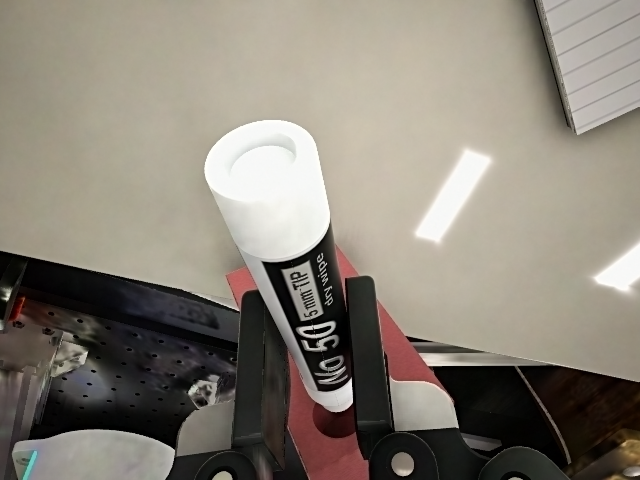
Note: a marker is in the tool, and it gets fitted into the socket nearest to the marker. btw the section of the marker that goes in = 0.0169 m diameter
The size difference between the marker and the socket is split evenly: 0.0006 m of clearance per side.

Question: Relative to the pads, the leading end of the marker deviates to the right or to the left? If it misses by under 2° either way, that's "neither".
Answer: neither
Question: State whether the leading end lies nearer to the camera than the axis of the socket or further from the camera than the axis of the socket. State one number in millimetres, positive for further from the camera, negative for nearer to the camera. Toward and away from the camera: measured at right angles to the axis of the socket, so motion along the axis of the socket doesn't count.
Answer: 1
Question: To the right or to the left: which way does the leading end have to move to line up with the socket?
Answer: Left
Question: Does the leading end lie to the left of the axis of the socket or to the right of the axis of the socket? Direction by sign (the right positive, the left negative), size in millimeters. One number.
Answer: 1
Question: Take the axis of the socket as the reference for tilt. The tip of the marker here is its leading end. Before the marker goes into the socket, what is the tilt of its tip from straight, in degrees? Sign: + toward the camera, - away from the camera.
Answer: -11°
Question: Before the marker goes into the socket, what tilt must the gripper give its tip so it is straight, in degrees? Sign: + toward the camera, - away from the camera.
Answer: +11°
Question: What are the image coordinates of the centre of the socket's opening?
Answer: [338, 412]
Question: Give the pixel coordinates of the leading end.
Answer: [336, 393]
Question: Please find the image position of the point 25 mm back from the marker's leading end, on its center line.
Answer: [326, 362]
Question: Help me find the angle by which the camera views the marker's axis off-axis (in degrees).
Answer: 21
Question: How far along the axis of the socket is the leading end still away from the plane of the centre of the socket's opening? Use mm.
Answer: 11 mm
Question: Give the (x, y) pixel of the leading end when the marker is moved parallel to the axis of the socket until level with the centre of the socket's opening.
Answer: [340, 410]
